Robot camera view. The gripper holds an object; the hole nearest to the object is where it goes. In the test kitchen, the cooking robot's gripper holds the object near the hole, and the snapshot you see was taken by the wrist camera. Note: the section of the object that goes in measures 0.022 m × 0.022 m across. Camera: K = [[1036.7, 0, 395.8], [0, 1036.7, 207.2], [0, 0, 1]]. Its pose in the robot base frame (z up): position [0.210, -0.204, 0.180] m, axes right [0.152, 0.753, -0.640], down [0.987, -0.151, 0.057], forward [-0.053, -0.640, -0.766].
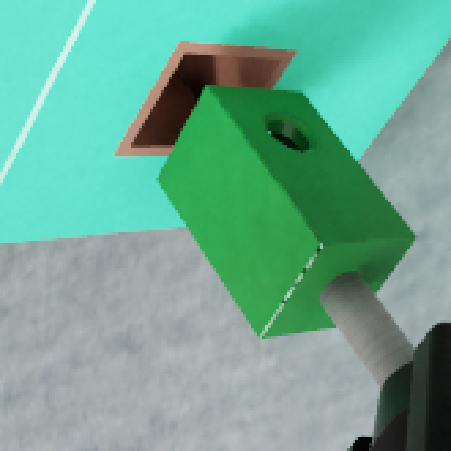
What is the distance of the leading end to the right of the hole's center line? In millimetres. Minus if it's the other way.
0.2

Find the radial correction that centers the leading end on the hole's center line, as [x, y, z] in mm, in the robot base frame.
[0.1, -0.2, 0.0]

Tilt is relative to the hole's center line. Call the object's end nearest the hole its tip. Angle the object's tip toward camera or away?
toward

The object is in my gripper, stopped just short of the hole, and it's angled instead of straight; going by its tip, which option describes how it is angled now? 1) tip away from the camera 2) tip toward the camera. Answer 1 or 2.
1

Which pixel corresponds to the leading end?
[229, 134]

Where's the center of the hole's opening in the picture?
[207, 102]

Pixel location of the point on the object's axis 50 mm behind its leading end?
[379, 343]

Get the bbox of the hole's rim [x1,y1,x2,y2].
[129, 52, 282, 146]

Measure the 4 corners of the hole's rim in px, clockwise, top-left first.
[185, 52], [282, 59], [226, 145], [129, 146]

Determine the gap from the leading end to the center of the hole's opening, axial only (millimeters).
8.5 mm

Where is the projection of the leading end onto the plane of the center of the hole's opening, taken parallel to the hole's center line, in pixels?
[207, 101]

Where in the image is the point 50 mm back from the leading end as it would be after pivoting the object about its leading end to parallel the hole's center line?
[378, 355]
